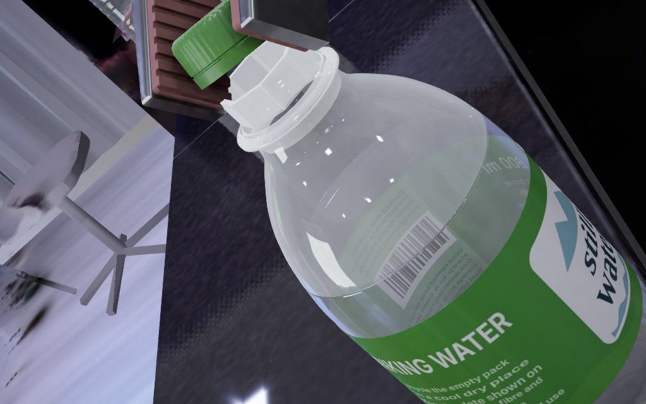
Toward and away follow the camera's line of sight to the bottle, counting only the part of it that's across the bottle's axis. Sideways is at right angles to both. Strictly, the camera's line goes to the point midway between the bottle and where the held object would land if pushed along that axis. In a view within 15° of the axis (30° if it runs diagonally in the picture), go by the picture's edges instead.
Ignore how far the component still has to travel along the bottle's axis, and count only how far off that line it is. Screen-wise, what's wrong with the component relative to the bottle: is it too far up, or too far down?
It's too far up on the screen.

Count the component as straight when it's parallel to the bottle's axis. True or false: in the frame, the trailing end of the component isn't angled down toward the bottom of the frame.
True

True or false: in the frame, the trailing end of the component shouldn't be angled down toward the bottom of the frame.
False

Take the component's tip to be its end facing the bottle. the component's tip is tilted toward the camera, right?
yes

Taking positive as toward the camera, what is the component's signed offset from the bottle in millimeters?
+6 mm

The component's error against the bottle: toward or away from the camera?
Toward
